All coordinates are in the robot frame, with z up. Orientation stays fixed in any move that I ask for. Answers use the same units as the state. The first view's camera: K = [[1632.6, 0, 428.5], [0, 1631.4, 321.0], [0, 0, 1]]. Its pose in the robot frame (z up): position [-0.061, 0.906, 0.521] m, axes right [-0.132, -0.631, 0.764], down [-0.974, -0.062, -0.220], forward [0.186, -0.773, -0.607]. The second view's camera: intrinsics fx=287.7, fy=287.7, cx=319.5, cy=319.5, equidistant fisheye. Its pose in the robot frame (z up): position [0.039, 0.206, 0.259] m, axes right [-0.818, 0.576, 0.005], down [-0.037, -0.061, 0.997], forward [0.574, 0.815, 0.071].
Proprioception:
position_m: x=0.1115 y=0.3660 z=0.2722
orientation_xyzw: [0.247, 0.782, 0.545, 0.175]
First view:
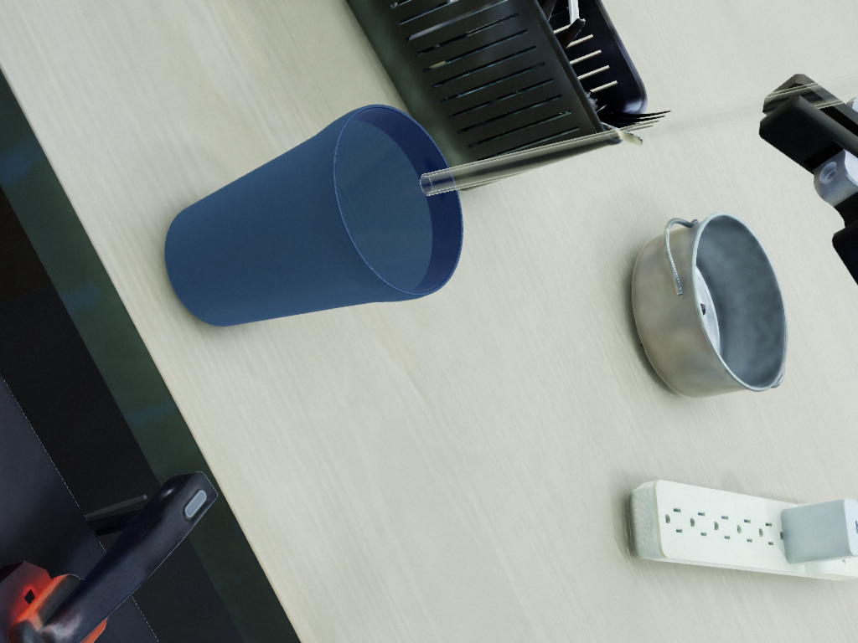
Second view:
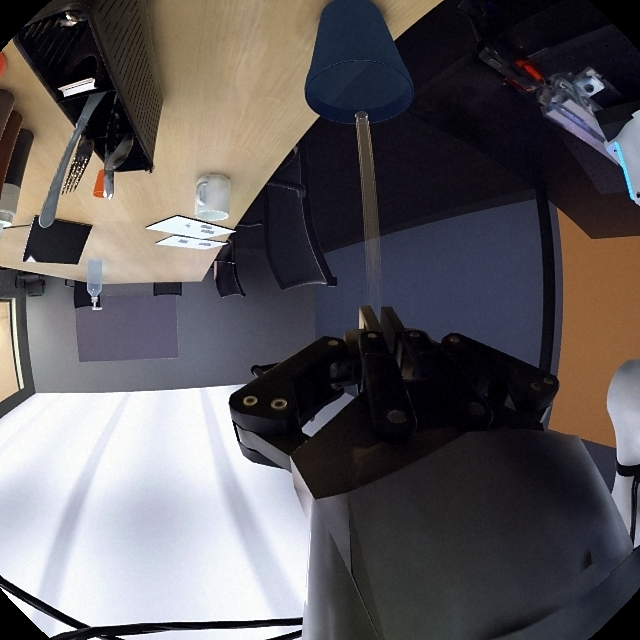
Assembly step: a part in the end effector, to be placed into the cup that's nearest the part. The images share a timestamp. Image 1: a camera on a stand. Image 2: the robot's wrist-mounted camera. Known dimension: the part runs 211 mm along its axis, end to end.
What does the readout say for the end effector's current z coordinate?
0.2722
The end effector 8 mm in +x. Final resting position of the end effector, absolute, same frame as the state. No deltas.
x=0.1195 y=0.3660 z=0.2722
